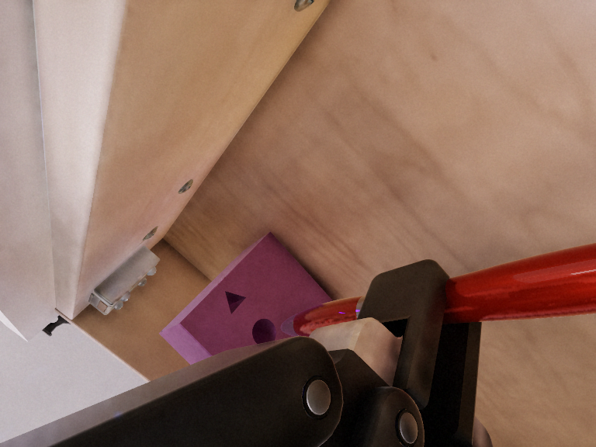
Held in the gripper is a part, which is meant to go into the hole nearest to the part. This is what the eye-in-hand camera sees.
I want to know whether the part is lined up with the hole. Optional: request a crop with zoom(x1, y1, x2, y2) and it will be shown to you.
zoom(200, 270, 320, 390)
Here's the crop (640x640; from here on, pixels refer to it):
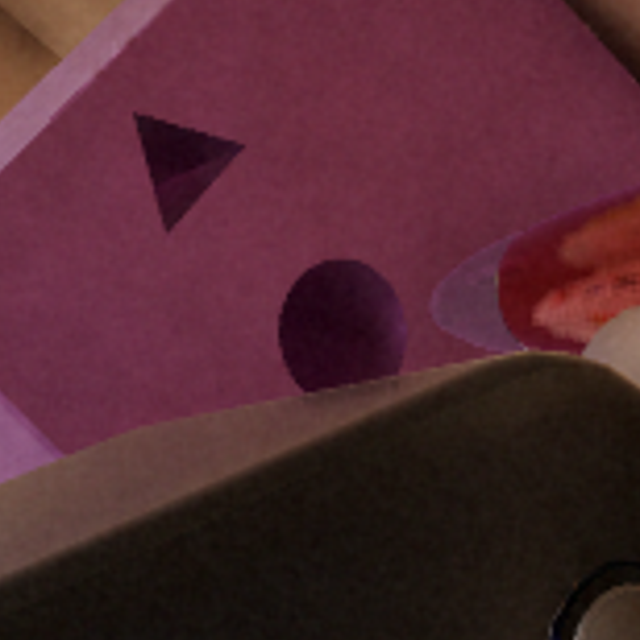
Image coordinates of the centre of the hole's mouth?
(344, 332)
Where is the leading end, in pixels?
(447, 306)
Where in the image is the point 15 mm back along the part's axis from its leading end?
(549, 290)
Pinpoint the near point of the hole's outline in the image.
(279, 347)
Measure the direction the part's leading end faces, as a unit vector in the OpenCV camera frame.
[-0.56, 0.33, 0.76]
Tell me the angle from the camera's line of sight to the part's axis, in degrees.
32 degrees
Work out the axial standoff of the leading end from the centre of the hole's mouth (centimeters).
2.2 cm
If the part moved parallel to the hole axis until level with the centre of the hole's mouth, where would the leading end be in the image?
(325, 335)
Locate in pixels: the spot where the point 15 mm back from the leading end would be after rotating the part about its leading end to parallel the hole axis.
(546, 283)
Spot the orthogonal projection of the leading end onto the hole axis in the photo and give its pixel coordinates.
(467, 303)
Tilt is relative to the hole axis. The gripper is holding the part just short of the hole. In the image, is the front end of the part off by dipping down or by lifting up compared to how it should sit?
up
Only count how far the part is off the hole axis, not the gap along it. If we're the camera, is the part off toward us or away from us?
toward us
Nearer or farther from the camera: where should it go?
farther
